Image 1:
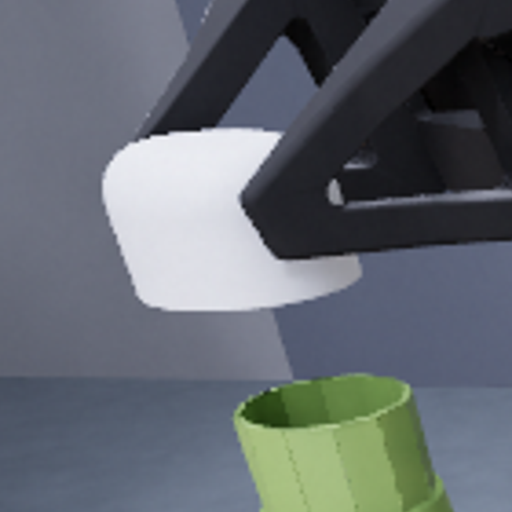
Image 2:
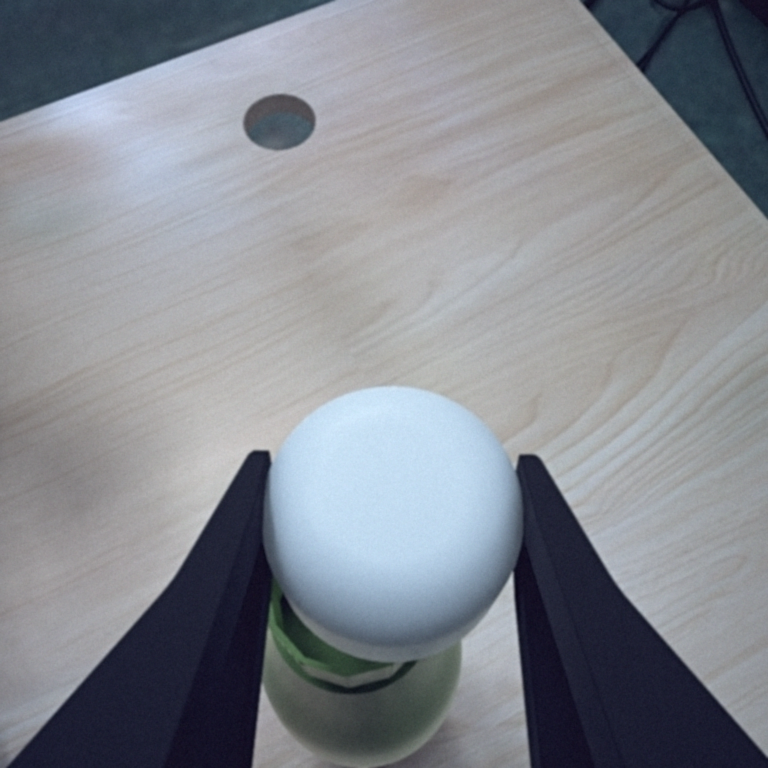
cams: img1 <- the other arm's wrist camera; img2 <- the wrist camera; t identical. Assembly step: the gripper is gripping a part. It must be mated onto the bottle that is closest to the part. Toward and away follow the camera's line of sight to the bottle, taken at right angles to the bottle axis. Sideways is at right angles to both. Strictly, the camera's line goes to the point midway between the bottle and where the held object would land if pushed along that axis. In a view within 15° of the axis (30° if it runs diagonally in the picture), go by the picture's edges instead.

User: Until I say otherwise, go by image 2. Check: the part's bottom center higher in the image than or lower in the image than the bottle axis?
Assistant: higher
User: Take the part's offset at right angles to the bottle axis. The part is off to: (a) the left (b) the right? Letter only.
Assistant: b
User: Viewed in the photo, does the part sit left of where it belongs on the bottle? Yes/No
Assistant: No
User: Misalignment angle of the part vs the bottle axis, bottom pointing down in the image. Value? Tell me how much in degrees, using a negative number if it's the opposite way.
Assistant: 0
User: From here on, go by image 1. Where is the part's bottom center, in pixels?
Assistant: (254, 283)
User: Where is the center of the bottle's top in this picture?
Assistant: (324, 401)
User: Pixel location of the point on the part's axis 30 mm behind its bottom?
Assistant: (208, 140)
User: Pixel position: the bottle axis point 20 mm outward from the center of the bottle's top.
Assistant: (299, 317)
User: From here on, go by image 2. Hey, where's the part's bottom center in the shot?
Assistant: (391, 540)
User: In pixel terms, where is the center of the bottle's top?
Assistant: (349, 583)
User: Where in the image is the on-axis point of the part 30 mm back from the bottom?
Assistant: (395, 491)
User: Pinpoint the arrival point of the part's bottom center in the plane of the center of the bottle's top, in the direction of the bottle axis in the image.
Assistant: (388, 571)
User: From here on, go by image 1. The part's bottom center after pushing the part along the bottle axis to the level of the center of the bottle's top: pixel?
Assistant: (290, 398)
